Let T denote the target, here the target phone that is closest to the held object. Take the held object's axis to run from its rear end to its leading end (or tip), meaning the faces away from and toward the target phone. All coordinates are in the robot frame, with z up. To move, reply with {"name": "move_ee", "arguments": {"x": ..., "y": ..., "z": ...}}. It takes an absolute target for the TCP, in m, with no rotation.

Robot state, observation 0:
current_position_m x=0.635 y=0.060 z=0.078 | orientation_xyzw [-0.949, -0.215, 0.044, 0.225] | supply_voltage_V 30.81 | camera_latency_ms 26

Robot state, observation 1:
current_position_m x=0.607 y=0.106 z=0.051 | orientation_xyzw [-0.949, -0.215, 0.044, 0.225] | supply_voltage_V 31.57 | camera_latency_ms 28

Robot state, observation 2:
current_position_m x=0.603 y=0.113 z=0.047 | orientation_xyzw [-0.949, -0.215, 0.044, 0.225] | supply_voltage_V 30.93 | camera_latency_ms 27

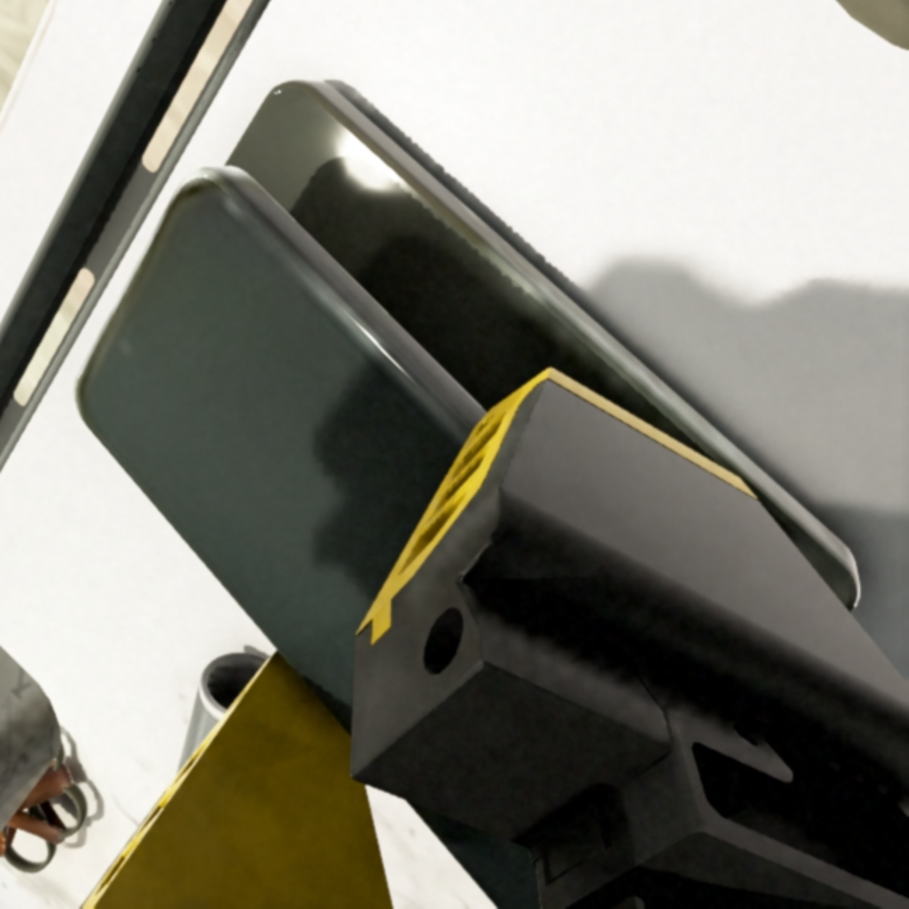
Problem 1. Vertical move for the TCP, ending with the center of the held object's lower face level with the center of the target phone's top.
{"name": "move_ee", "arguments": {"x": 0.603, "y": 0.113, "z": 0.015}}

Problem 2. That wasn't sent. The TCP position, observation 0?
x=0.635 y=0.060 z=0.078

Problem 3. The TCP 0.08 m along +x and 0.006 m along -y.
{"name": "move_ee", "arguments": {"x": 0.683, "y": 0.107, "z": 0.047}}
